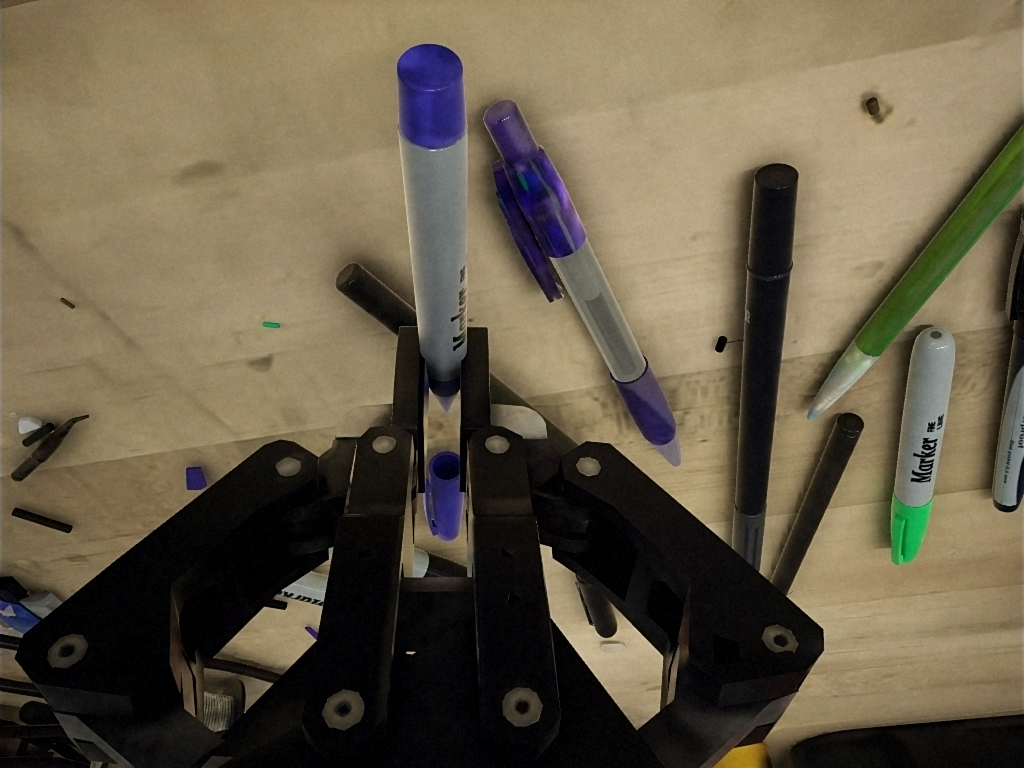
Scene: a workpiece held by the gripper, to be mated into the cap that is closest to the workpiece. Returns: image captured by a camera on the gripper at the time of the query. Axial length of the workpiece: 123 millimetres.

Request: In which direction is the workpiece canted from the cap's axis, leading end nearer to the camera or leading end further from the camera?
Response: further
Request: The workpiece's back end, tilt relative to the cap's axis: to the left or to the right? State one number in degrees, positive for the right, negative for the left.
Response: -1
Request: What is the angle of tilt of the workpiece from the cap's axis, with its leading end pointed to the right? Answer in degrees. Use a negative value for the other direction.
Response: 1
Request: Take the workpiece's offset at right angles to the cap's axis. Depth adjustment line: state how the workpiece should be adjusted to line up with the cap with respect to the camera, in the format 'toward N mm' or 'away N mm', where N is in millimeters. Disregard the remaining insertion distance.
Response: away 1.8 mm
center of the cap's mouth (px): (446, 467)
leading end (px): (446, 411)
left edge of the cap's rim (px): (432, 467)
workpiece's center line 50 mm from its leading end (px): (442, 325)
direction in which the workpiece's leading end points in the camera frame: [-0.06, 0.42, 0.90]
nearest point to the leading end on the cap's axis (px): (445, 406)
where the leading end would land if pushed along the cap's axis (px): (447, 472)
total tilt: 10°
